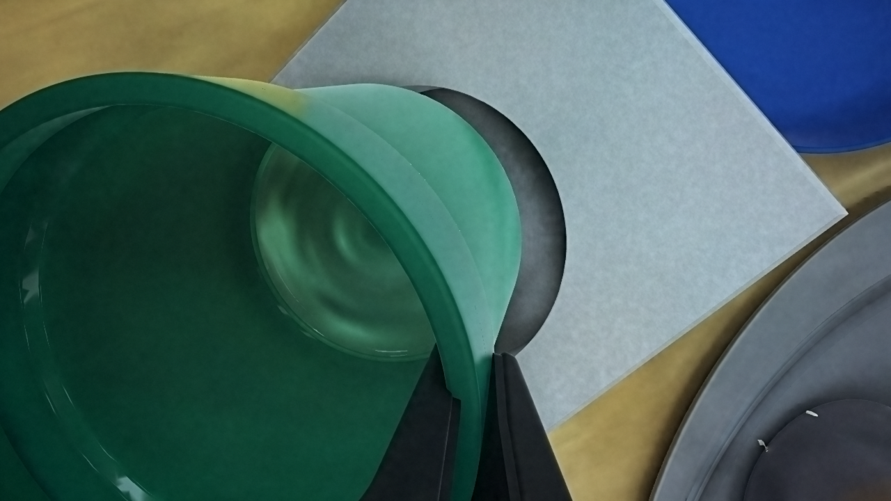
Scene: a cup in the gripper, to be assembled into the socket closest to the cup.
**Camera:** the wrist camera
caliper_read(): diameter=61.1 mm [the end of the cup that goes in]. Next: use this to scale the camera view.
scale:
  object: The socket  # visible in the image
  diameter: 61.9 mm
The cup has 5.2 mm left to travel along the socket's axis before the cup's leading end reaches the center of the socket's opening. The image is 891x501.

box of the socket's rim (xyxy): [283, 85, 565, 385]
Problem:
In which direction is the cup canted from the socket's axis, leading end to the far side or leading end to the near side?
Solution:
far side
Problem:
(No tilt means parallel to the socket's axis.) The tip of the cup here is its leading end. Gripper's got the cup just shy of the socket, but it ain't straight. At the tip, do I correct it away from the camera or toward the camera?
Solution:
Toward
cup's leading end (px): [381, 229]
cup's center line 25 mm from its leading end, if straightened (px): [324, 247]
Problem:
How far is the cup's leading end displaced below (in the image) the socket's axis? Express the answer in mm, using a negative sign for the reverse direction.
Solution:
-4.1
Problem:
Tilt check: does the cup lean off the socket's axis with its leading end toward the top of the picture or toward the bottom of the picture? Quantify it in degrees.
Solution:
8° up
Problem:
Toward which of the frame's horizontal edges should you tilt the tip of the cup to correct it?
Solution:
Toward the bottom edge
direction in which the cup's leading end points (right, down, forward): [0.26, -0.27, 0.93]
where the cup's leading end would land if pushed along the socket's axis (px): [391, 226]
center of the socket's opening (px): [417, 238]
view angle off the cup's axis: 24°
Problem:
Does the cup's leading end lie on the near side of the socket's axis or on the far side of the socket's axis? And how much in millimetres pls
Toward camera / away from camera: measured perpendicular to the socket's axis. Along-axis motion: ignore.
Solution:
4.6 mm to the far side
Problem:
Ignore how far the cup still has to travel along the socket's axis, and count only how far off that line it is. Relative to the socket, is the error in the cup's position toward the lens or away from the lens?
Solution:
Away from the lens
